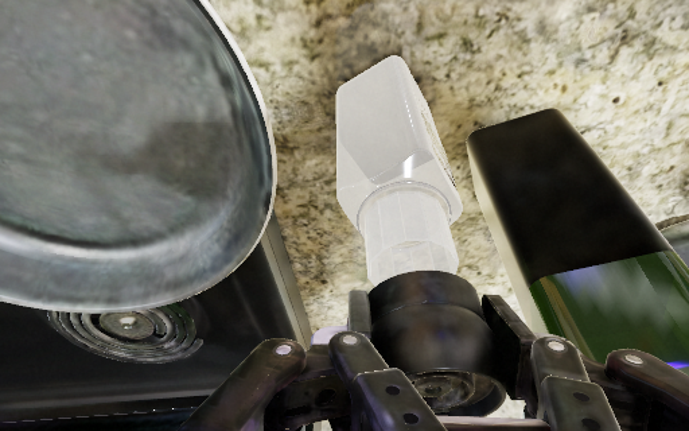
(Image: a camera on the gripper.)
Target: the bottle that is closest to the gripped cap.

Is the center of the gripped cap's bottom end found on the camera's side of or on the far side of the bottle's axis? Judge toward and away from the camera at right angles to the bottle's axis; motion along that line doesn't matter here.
Camera's side

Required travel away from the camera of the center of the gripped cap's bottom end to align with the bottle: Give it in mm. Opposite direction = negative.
2.2

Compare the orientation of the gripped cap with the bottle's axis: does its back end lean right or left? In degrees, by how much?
1° left

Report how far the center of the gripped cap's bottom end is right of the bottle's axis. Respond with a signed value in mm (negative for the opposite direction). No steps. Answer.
0.3
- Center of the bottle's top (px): (412, 269)
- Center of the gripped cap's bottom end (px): (419, 306)
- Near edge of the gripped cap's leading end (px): (413, 270)
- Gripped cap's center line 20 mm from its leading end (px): (427, 351)
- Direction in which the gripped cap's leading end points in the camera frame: [0.00, -0.68, 0.74]
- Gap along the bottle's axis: 21.5 mm
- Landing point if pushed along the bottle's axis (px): (412, 266)
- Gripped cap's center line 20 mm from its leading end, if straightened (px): (427, 351)
